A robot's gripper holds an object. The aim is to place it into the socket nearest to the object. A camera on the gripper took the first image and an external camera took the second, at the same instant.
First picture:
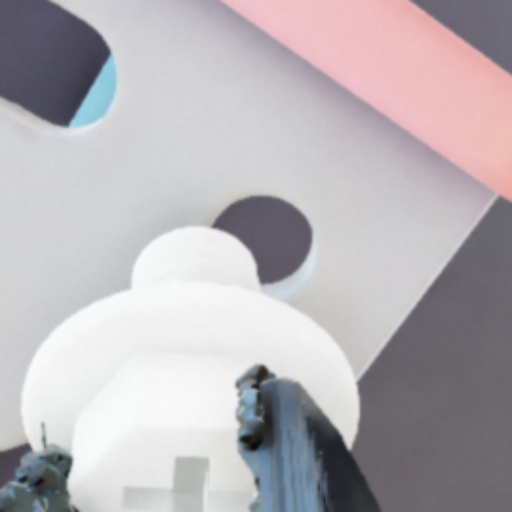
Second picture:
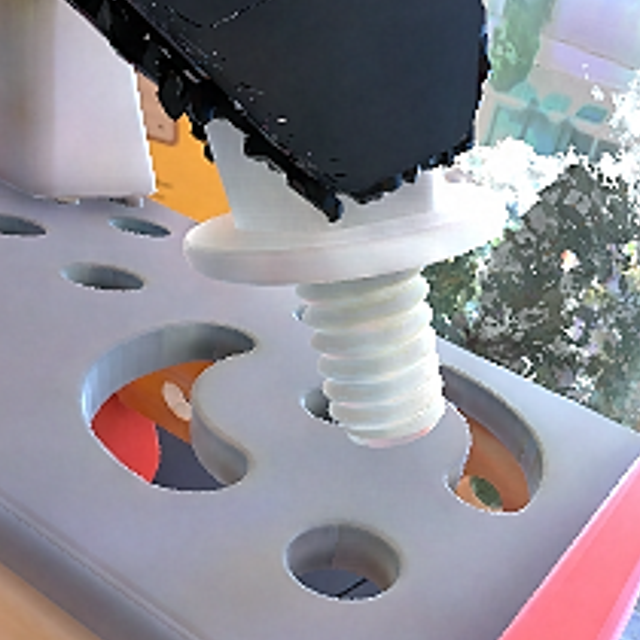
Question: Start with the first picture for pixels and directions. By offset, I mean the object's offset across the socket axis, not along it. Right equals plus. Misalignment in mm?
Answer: -7.6 mm
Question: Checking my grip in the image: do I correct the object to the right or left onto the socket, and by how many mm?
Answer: Right, 7.6 mm
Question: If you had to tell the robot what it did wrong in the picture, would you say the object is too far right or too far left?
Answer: I'd say it's too far left.
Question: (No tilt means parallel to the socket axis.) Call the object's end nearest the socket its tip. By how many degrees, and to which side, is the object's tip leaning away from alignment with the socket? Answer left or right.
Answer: 2 degrees, left
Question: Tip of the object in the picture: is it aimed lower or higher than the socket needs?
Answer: higher
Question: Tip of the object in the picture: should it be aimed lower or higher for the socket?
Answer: lower
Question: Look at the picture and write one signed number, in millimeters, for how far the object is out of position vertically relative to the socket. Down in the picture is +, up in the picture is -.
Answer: -3.0 mm
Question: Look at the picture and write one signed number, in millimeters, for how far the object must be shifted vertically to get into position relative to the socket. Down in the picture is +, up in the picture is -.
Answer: +3.0 mm
